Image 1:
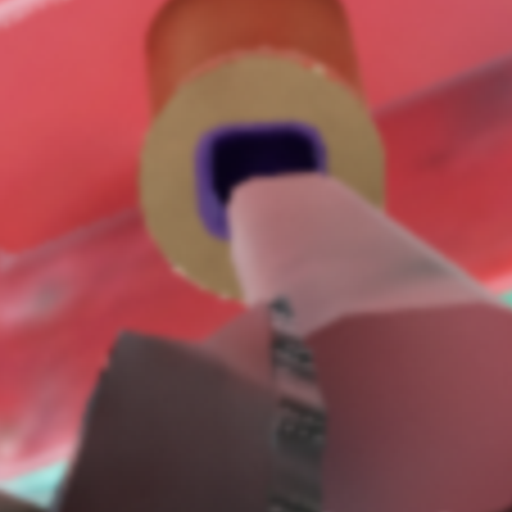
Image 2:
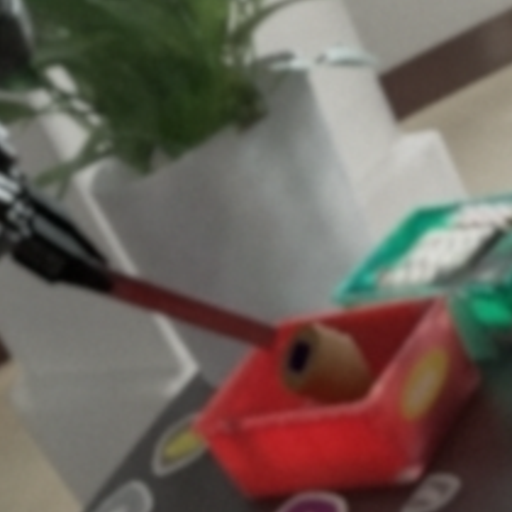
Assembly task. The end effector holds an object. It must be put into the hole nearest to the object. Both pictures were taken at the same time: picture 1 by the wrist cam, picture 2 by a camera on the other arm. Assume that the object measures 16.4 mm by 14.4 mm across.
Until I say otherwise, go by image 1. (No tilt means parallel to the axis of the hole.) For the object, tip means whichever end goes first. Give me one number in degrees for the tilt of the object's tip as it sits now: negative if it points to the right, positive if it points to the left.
+4°
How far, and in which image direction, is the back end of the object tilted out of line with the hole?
4° to the right
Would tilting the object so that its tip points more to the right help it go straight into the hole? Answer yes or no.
yes
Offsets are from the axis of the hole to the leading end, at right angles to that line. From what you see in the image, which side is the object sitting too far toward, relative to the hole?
The right
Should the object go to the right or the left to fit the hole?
It should go to the left.
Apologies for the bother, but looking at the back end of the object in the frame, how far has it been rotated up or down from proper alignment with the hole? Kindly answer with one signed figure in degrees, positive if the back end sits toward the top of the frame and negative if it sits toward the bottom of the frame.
+3°
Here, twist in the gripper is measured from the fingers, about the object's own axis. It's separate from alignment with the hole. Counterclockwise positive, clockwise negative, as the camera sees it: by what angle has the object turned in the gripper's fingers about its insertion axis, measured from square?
28°
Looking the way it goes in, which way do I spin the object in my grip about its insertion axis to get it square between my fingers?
Clockwise
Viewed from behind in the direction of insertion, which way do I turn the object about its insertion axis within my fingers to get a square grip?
Clockwise
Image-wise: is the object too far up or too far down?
Too far down
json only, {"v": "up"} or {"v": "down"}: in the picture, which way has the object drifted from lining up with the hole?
{"v": "down"}
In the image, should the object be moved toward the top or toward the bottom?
Top
